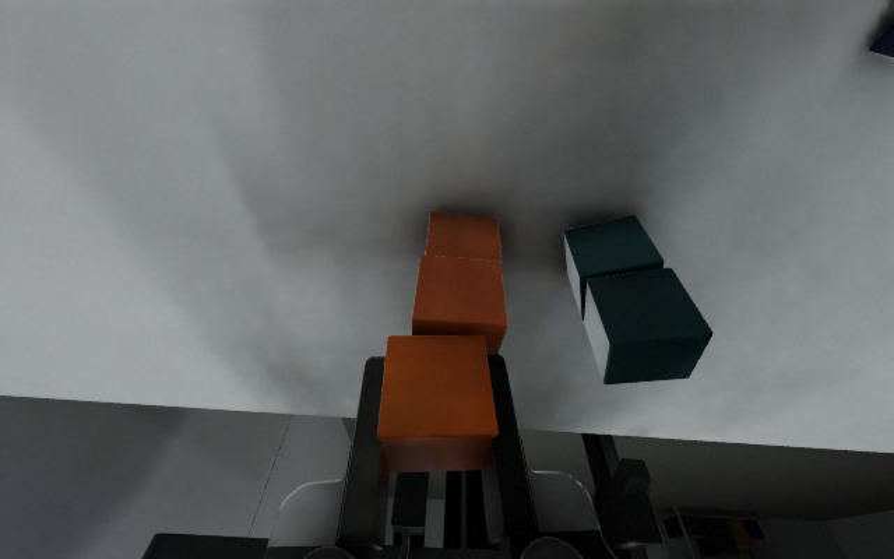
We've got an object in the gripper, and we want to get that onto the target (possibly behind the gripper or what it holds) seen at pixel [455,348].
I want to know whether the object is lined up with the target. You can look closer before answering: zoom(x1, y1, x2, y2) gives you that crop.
zoom(340, 270, 580, 510)
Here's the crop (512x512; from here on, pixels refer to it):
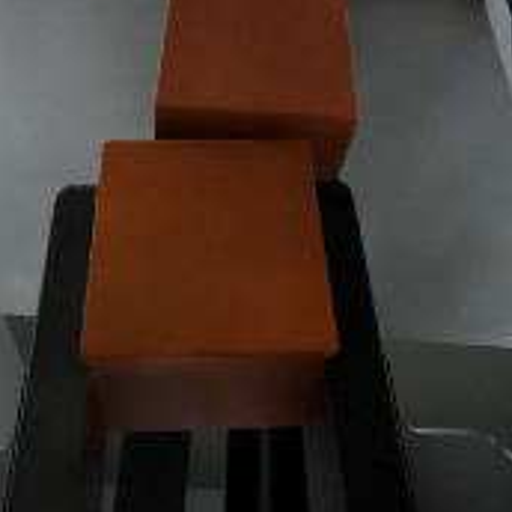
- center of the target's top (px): (248, 167)
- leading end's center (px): (203, 192)
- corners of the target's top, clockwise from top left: (152, 103), (362, 118), (326, 220), (153, 208)
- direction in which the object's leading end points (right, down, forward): [-0.05, -0.70, 0.71]
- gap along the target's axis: 2.6 mm
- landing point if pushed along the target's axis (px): (204, 176)
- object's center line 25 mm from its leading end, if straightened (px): (189, 393)

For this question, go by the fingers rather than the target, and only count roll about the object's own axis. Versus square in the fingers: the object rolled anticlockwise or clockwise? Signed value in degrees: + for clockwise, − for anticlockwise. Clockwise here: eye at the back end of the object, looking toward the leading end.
+0.5

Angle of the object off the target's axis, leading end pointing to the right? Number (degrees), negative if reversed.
-4.7

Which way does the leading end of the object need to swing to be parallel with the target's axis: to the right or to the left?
right

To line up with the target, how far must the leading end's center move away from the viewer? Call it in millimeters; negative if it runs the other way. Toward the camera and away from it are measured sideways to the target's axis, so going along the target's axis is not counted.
-2.6

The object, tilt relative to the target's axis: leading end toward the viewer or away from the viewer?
away

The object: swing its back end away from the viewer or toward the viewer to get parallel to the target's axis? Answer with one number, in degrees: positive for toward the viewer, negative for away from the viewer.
-1.6

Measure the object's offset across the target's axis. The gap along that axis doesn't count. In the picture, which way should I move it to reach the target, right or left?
right

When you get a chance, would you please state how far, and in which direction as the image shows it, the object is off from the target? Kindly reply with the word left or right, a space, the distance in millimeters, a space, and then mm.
left 5.9 mm
